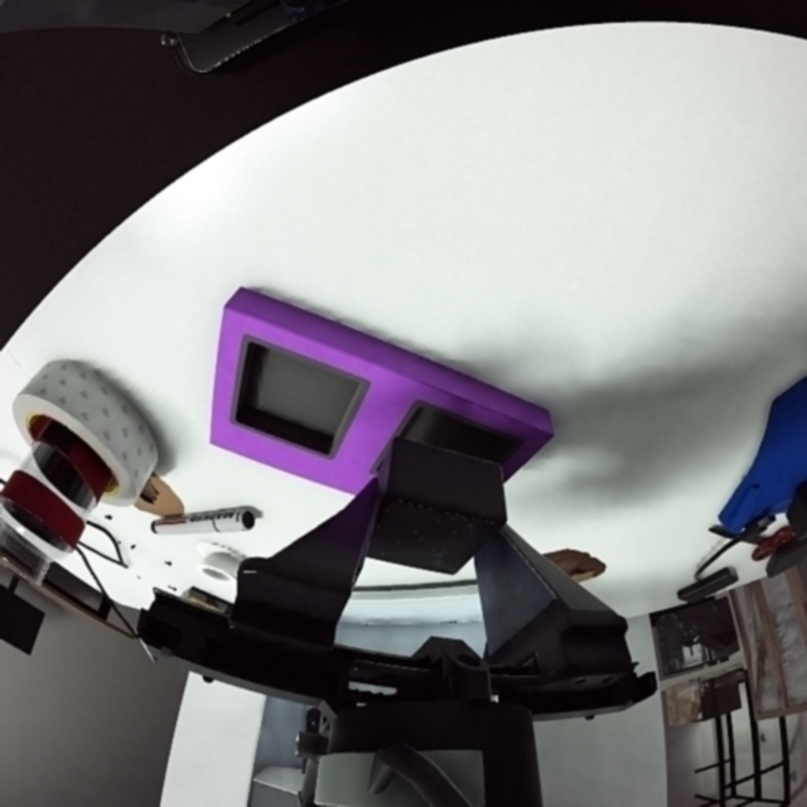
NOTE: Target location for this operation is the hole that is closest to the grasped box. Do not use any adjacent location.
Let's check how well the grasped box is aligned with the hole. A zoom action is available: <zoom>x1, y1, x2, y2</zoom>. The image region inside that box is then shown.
<zoom>290, 310, 550, 570</zoom>
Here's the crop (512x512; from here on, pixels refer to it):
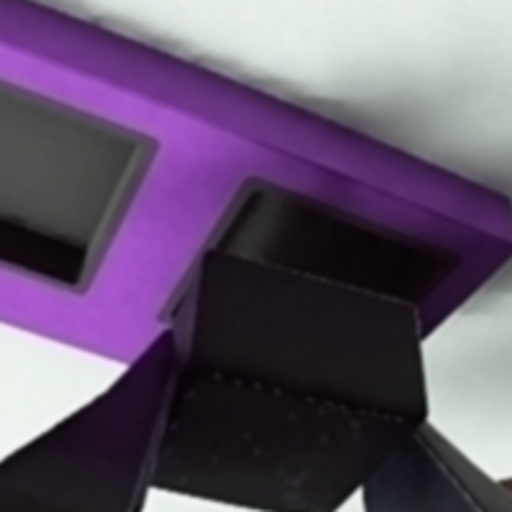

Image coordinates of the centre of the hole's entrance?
[302, 292]

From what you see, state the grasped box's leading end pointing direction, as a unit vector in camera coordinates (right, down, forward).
[0.08, -0.64, 0.77]

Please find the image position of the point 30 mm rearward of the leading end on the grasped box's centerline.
[269, 456]

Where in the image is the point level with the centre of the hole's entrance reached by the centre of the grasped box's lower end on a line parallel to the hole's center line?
[277, 286]

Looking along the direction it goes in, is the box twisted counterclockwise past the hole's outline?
Yes.

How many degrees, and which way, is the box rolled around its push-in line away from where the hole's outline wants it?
6° counterclockwise.

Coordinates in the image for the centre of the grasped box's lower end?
[274, 343]

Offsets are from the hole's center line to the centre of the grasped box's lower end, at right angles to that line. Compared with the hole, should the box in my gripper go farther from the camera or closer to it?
It should go farther from the camera.

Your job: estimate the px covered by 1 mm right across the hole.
4.1

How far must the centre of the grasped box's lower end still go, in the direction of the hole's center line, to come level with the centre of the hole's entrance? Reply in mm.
17.0 mm

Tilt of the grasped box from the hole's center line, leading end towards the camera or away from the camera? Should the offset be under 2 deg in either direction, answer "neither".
away

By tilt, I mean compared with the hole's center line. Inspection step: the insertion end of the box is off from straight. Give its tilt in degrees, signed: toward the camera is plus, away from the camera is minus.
-3°
